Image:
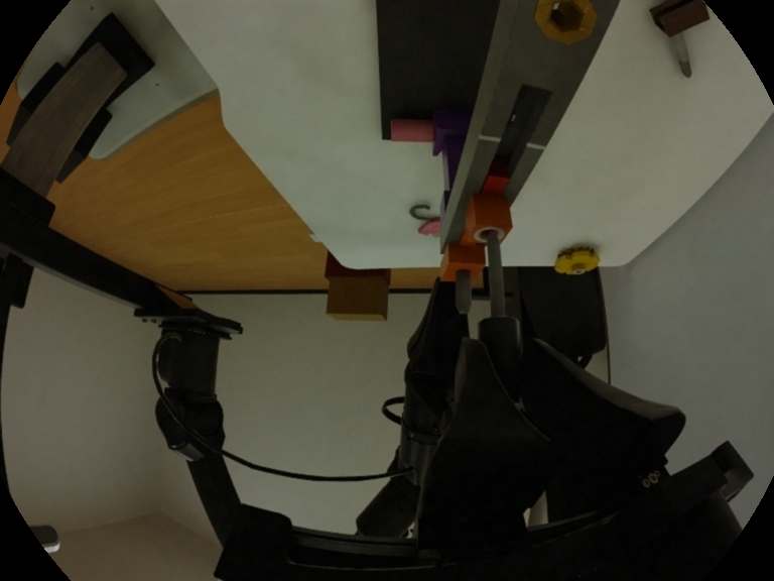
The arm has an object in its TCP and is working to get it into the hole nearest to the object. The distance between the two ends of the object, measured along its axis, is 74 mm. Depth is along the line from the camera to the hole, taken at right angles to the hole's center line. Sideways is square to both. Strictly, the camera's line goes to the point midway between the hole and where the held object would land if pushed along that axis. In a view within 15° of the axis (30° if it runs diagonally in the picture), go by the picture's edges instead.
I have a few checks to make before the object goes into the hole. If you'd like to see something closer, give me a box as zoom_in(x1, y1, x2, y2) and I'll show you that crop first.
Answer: zoom_in(440, 190, 550, 300)
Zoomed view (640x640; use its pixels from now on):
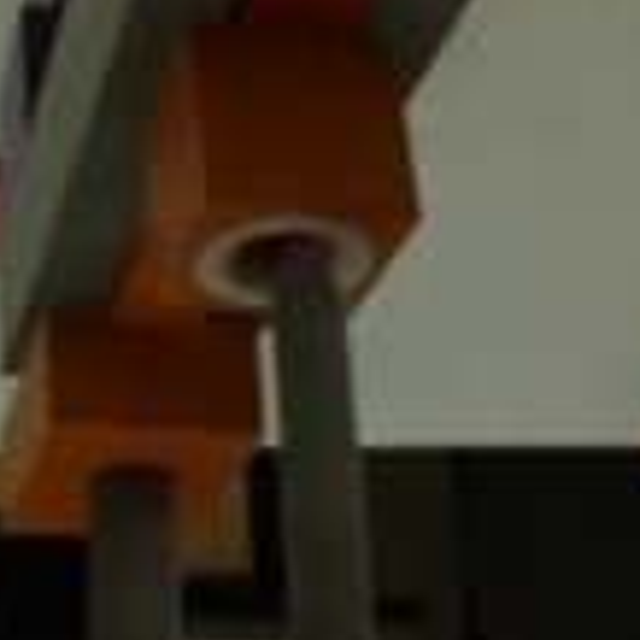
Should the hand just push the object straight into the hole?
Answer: No. Shift the object 1.4 mm to the left and 6.8 mm away from the viewer. Then guide it straight in.
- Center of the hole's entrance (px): (285, 264)
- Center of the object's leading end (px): (301, 245)
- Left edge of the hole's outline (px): (223, 269)
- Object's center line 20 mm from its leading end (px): (322, 487)
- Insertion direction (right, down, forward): [0.05, -0.95, 0.30]
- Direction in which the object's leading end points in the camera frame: [0.05, -0.96, 0.29]
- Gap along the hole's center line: 2.1 mm
